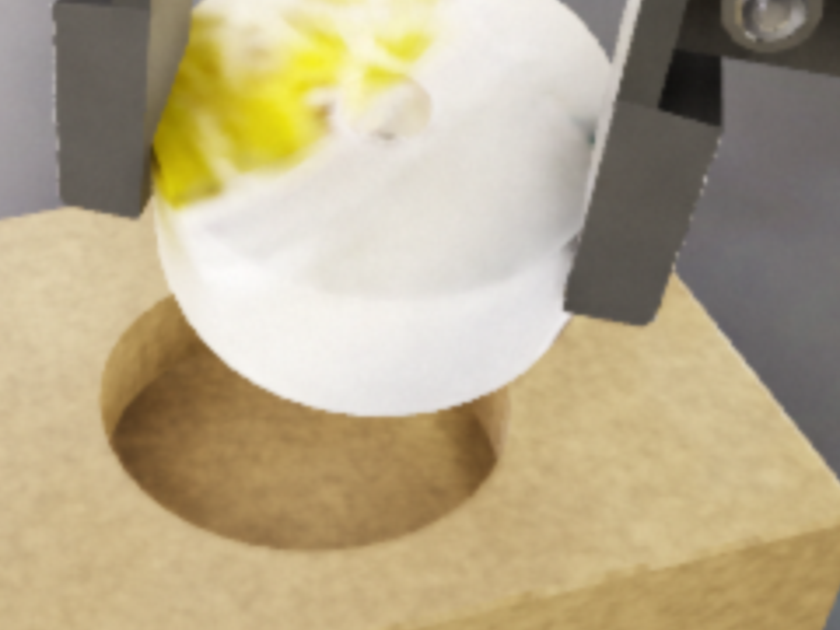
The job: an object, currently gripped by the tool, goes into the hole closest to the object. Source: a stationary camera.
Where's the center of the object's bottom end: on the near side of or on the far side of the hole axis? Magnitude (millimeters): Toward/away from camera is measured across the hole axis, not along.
far side, 2 mm

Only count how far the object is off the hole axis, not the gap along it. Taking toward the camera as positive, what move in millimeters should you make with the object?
2 mm

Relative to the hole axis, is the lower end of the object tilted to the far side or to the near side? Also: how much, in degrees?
far side, 15 deg

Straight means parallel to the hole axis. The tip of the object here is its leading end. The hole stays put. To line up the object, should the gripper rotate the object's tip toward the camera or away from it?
Rotate the tip 15° toward the camera.
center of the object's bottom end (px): (372, 232)
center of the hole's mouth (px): (302, 393)
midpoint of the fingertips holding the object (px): (363, 197)
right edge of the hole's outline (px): (511, 405)
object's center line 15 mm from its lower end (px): (382, 128)
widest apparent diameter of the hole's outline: 410 px
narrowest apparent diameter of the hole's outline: 285 px
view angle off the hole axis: 46 deg

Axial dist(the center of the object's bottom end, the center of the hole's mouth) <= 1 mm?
no
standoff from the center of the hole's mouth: 20 mm
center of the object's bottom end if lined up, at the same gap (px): (308, 244)
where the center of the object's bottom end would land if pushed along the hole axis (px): (361, 380)
